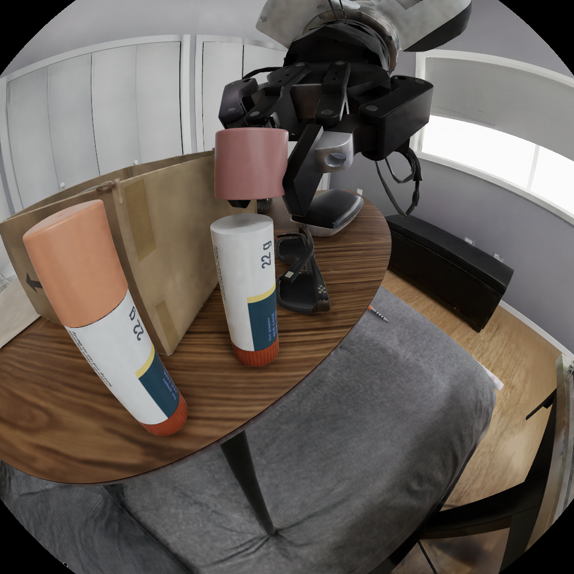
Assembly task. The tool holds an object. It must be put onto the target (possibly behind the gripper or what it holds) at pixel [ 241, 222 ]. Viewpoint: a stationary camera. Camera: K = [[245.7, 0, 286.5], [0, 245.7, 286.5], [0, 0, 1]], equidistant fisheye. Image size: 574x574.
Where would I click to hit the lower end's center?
(250, 193)
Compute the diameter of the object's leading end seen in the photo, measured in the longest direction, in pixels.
72 px
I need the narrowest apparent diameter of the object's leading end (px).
11 px
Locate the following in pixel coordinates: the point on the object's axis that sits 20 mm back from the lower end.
(249, 142)
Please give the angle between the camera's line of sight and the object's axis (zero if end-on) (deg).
81.1 degrees
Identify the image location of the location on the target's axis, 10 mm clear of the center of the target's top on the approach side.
(239, 199)
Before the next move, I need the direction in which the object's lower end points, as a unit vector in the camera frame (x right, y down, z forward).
[-0.01, 0.86, 0.51]
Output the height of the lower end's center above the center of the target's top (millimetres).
13.3 mm
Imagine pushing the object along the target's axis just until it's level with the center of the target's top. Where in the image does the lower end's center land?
(252, 225)
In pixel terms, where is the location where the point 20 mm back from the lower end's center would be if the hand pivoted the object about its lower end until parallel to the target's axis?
(248, 142)
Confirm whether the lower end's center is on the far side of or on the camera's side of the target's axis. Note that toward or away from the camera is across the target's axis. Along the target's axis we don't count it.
camera's side
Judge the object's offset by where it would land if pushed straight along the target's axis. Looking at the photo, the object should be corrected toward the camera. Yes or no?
No
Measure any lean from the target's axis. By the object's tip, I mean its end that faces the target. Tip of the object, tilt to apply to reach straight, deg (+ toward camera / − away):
-2.8°
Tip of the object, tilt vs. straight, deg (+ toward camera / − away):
2.8°
